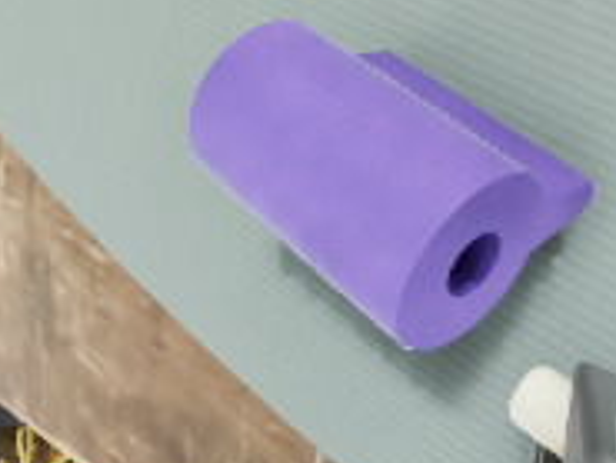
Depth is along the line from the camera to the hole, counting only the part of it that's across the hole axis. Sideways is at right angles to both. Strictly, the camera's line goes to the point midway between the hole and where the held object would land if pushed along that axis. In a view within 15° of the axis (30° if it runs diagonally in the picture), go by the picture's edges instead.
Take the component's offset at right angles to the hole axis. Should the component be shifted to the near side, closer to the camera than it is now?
Yes
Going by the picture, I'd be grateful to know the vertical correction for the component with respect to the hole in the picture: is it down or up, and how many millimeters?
Up, 8 mm
